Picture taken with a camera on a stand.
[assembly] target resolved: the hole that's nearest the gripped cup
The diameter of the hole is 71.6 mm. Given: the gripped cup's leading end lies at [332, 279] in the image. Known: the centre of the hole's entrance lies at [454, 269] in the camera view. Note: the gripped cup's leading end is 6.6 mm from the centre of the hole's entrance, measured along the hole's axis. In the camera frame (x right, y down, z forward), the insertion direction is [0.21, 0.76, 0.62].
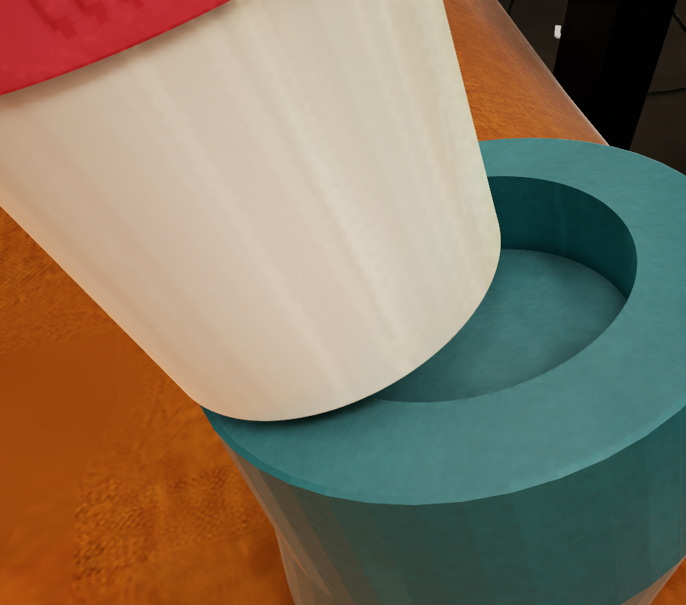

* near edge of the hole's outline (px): [505, 388]
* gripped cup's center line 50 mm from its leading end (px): [198, 42]
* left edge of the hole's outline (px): [284, 321]
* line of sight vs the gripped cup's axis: 54.7°
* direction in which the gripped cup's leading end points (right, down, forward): [0.31, 0.69, 0.65]
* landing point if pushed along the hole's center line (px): [341, 305]

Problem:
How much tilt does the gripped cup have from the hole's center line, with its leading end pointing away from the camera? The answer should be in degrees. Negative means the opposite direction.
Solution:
2.2

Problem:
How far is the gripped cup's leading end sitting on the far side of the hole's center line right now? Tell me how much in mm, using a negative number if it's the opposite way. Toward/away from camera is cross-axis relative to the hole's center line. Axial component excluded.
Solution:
-0.4

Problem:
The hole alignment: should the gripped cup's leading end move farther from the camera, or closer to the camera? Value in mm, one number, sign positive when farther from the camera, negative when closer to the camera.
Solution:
0.4
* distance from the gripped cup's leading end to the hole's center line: 23.8 mm
